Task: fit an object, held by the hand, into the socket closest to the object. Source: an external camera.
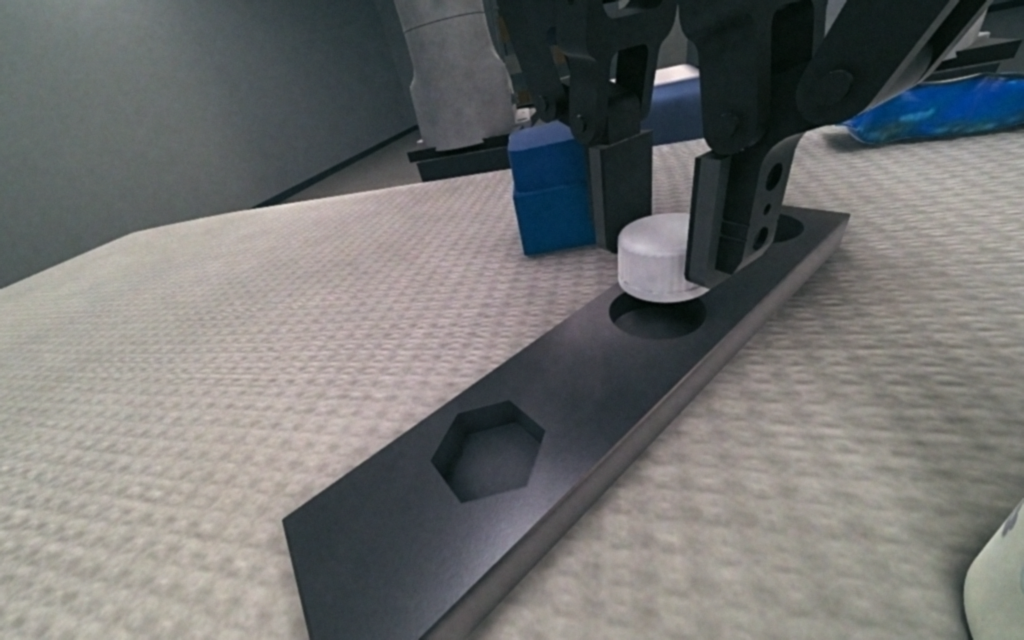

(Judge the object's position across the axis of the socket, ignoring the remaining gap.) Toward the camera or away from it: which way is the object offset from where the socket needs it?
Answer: Away

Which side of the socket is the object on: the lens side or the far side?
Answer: the far side

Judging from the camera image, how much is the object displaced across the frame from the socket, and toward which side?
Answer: 2.6 mm toward the right
